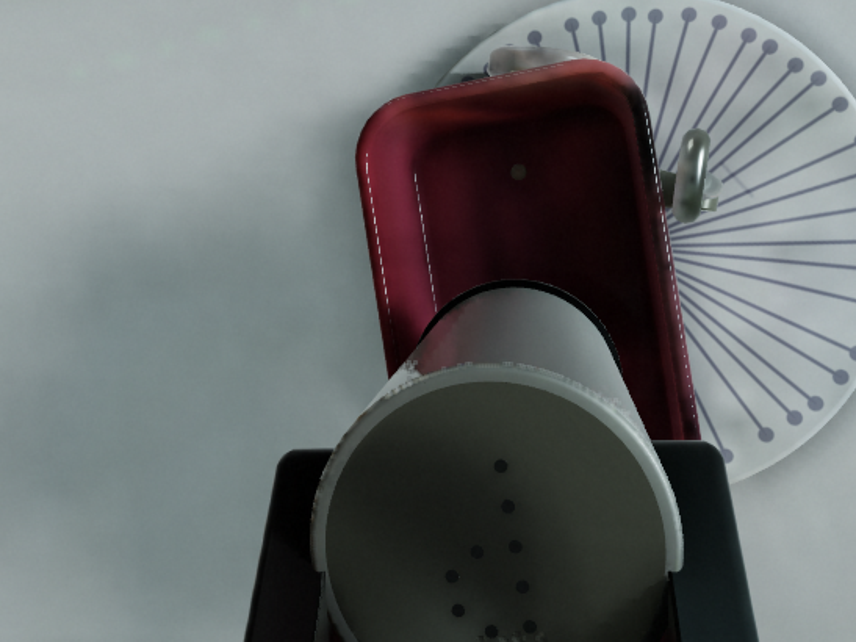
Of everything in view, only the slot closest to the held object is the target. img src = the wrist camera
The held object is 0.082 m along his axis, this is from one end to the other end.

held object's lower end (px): [515, 383]
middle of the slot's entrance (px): [532, 378]
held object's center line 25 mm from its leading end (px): [510, 414]
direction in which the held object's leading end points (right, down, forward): [0.13, -0.06, 0.99]
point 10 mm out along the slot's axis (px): [523, 386]
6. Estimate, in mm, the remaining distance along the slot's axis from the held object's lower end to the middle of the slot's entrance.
Can't tell exactly when looking along the axis: about 0 to 17 mm. A look from the side would settle it.
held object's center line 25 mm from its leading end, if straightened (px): [486, 406]
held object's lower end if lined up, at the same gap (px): [528, 381]
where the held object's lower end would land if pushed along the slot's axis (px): [519, 379]
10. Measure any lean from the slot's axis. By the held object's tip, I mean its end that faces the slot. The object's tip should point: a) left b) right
b
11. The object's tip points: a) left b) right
a
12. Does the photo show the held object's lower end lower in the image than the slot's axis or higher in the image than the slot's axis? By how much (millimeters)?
0.3 mm lower
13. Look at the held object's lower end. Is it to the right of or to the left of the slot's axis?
left
